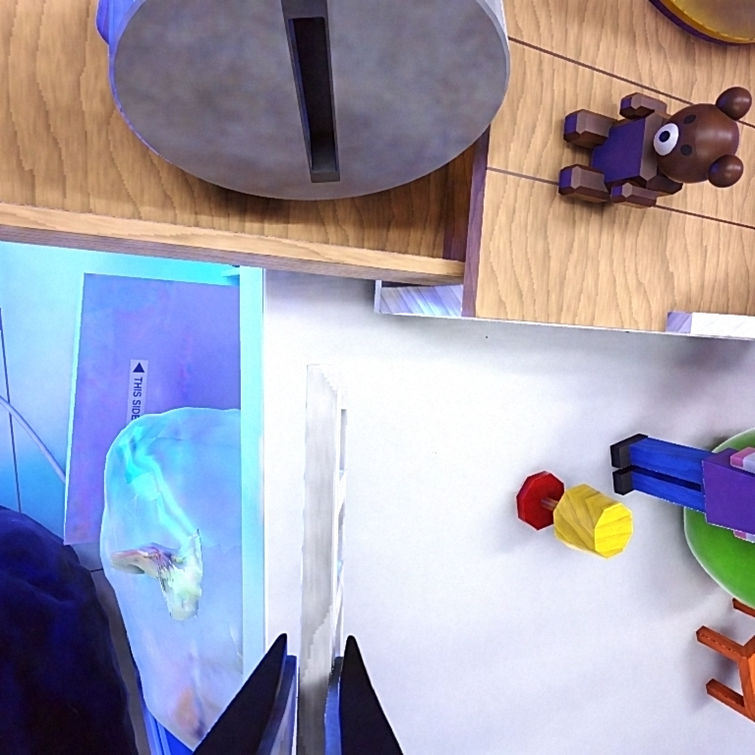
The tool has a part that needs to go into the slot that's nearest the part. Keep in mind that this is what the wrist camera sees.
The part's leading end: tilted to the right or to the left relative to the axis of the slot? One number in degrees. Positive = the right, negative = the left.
+5.3

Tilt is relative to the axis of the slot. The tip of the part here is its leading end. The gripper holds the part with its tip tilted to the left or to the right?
The tip is tilted to the right.

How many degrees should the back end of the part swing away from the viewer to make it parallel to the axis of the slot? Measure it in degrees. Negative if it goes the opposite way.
-6.4

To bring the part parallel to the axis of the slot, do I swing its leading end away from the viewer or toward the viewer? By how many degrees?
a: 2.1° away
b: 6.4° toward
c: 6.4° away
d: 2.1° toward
c

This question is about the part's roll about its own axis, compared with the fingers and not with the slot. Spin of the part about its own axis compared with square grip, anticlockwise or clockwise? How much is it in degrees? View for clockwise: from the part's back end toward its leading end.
Clockwise, 0.8°

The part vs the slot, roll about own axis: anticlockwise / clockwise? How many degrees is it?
Anticlockwise, 0.8°

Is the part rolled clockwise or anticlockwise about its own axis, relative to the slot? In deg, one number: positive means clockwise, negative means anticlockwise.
-0.8

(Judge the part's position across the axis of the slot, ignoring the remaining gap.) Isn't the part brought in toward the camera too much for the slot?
No

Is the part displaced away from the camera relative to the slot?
Yes

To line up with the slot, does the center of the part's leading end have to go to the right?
Yes

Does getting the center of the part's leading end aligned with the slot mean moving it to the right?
Yes

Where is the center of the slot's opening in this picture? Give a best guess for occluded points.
(317, 110)

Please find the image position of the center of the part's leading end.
(331, 375)

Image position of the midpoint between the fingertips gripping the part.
(319, 653)

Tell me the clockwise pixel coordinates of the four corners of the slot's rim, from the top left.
(287, 18), (324, 16), (337, 171), (312, 173)

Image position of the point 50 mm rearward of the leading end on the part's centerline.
(325, 640)

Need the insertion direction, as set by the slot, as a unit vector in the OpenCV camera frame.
[-0.08, -0.98, 0.19]

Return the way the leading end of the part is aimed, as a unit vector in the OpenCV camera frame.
[0.02, -1.00, 0.08]

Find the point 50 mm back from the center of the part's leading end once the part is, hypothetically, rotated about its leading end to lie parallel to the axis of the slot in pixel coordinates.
(350, 648)

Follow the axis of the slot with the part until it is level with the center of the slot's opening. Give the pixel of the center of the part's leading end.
(315, 142)
